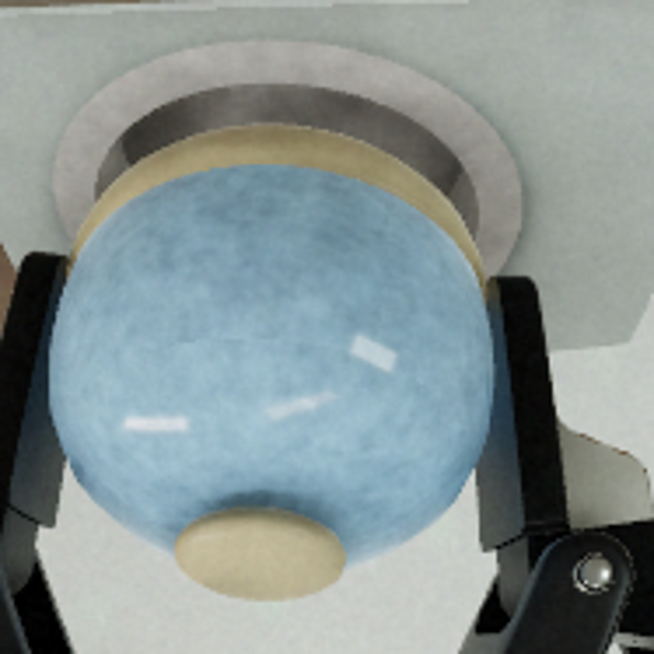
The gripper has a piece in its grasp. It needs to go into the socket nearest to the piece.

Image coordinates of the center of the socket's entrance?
[284, 232]
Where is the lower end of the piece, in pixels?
[277, 291]
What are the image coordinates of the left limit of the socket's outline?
[96, 210]
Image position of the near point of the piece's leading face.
[291, 120]
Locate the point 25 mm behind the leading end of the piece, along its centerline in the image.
[269, 408]
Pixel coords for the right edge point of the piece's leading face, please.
[467, 301]
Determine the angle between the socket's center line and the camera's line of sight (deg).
51
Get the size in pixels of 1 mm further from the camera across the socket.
3.6
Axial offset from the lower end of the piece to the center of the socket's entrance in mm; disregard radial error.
12.5 mm
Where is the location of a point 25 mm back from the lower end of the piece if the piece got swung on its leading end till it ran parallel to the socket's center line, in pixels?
[265, 432]
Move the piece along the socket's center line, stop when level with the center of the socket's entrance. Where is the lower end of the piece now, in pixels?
[282, 232]
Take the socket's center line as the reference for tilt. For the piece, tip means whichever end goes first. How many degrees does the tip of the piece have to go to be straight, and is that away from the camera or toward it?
15°, toward the camera
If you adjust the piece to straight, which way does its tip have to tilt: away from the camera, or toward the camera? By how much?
Toward the camera, 15 degrees
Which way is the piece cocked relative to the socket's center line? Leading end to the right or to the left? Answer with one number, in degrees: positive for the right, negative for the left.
-1
